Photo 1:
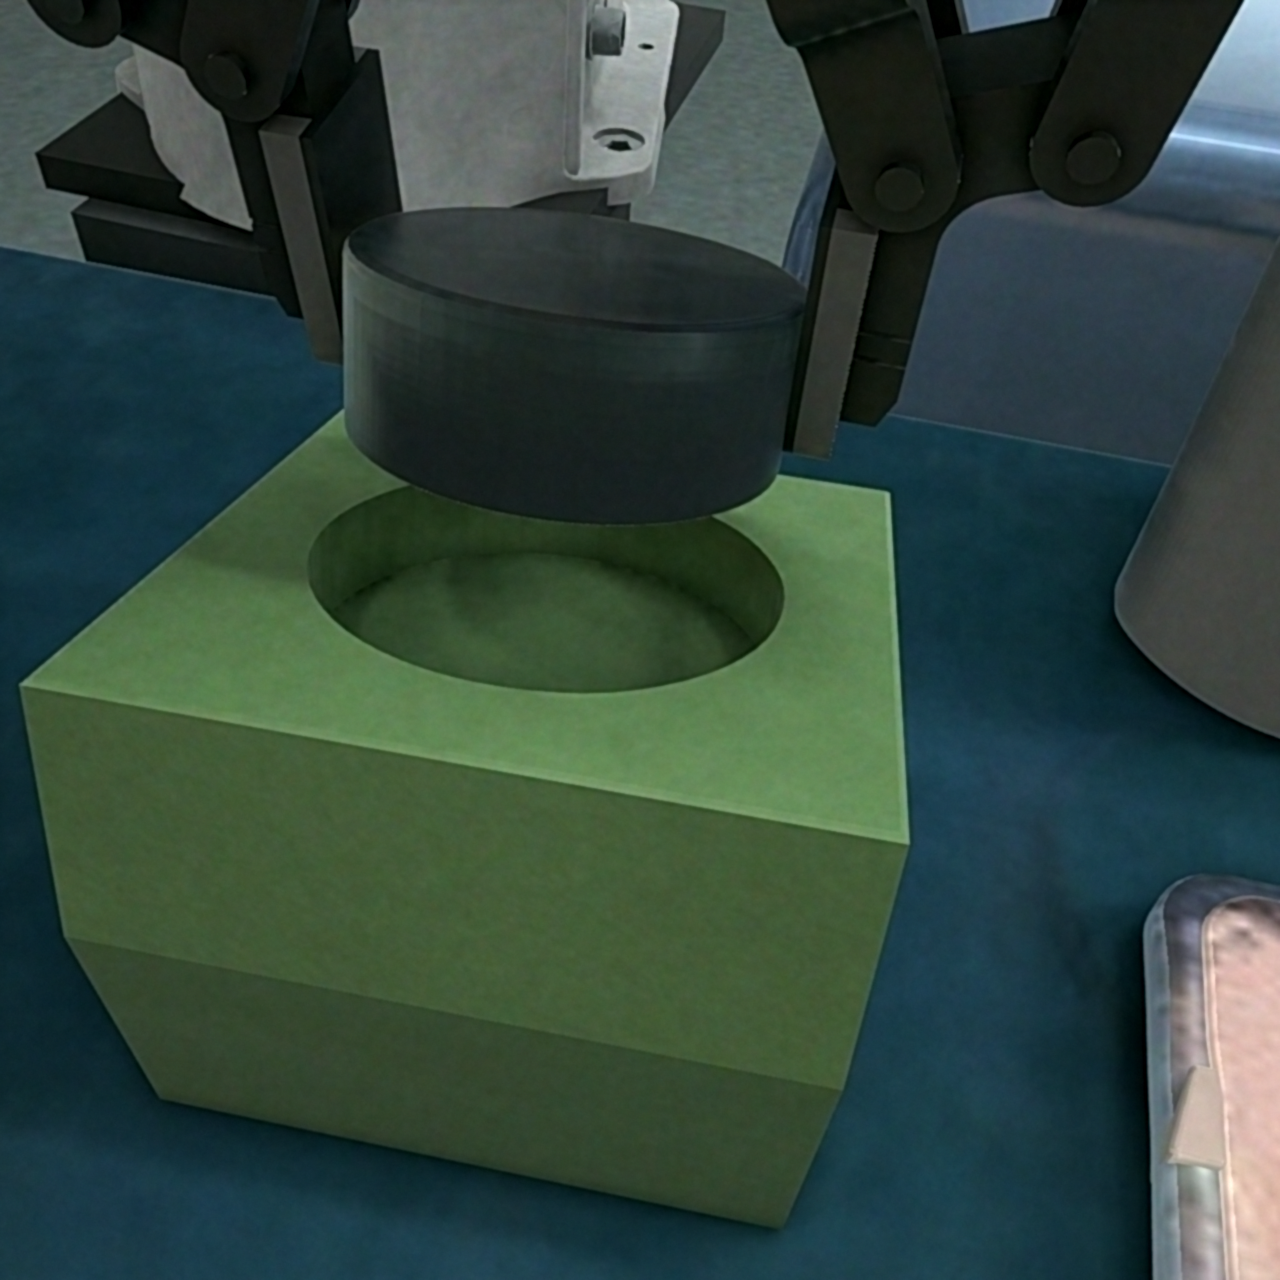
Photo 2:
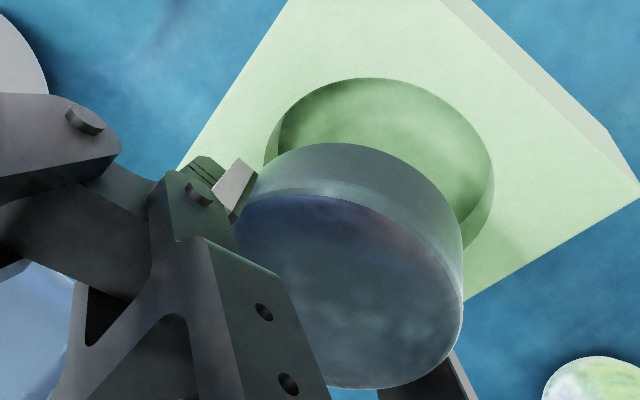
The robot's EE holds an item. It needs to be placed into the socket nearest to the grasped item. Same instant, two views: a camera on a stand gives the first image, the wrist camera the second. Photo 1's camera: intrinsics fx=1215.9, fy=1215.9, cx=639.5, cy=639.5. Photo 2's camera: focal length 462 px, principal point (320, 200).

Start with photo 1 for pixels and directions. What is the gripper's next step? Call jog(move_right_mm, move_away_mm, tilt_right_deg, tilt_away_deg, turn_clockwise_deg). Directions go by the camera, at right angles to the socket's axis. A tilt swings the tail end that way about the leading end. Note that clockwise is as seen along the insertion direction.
jog(-0.8, -8.4, -1, 0, 0)
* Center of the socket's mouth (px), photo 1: (550, 565)
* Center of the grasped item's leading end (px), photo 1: (565, 433)
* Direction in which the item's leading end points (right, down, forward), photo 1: [-0.13, 0.86, 0.49]
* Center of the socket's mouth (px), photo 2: (372, 190)
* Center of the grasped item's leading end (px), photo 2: (345, 243)
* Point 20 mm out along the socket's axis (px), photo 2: (361, 232)
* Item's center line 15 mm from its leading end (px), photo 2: (333, 280)
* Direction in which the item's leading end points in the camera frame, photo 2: [0.26, -0.54, 0.80]
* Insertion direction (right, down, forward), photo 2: [0.23, -0.55, 0.80]
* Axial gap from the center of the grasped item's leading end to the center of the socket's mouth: 17 mm
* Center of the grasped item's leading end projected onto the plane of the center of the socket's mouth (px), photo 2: (356, 208)
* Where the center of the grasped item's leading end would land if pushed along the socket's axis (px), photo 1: (557, 540)
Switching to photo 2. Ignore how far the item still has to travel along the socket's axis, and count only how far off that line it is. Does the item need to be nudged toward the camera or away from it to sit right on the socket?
Toward it
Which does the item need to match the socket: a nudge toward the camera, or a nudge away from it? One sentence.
It needs a nudge toward the camera.
